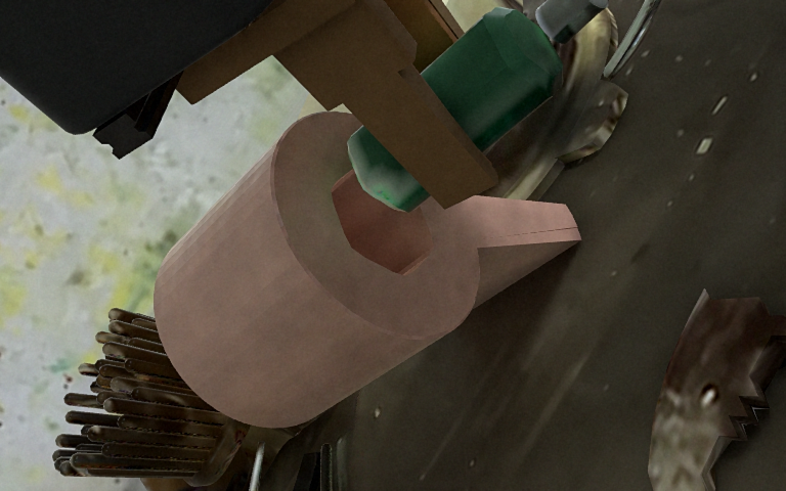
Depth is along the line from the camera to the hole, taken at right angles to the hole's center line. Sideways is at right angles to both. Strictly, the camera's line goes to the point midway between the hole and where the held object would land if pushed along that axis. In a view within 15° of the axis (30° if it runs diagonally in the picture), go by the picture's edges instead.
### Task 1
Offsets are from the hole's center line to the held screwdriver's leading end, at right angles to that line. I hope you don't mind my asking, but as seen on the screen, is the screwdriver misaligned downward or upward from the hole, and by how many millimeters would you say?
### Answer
Upward, 8.5 mm

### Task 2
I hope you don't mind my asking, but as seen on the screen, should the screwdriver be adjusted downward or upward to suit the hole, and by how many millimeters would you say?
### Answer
Downward, 8.5 mm

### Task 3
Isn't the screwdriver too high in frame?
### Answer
Yes

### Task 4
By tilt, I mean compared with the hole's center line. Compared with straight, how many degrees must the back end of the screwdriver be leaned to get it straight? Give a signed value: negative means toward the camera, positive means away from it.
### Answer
-5.1°

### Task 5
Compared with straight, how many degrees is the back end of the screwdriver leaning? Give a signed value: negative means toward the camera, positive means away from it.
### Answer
+5.1°

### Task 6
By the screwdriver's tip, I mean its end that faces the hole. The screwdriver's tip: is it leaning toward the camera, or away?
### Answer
toward
